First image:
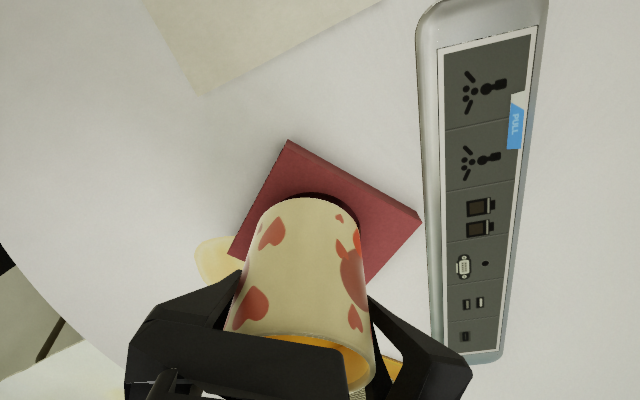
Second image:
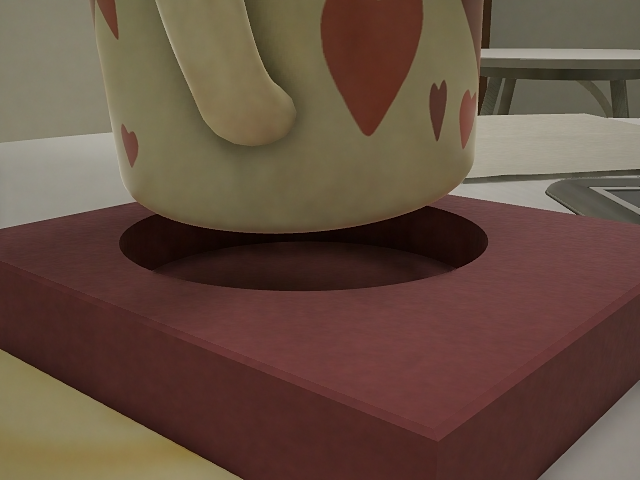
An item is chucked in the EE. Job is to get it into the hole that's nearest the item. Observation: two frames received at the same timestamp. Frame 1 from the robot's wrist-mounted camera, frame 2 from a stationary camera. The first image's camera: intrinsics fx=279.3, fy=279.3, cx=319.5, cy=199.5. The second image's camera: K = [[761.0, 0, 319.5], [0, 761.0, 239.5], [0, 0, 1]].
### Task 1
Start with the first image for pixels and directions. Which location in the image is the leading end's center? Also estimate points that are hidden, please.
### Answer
(307, 236)
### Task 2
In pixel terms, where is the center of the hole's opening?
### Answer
(312, 235)
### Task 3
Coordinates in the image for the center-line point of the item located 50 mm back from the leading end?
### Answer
(302, 291)
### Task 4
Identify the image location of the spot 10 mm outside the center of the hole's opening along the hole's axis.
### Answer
(312, 242)
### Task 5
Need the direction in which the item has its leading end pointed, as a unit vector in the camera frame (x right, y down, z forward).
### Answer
[0.03, -0.62, 0.79]
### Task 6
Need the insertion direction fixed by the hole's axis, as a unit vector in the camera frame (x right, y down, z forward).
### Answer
[0.02, -0.47, 0.88]
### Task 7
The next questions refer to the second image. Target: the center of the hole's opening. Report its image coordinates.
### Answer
(304, 231)
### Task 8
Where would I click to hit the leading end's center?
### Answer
(298, 166)
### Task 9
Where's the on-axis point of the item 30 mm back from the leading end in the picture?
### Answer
(290, 35)
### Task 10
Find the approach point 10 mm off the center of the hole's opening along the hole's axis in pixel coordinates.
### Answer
(304, 187)
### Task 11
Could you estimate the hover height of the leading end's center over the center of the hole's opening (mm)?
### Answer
13 mm
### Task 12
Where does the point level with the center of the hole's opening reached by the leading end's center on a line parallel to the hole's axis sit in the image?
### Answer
(299, 221)
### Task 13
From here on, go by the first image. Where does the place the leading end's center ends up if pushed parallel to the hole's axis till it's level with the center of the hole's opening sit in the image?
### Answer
(308, 226)
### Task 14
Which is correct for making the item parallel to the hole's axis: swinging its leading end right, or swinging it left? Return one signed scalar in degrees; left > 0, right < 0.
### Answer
0
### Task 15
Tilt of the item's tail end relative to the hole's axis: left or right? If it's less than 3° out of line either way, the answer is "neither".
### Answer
neither
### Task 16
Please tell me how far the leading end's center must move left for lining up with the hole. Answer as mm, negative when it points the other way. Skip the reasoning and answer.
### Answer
-4
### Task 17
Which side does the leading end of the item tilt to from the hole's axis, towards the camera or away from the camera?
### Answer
towards
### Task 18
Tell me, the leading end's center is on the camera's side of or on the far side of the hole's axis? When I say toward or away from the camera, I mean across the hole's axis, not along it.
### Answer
camera's side
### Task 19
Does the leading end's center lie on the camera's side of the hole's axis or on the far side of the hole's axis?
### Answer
camera's side
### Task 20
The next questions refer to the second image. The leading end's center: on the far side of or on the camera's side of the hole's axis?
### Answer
far side
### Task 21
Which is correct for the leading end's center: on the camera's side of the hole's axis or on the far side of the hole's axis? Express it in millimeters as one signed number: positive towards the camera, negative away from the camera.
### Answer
-9
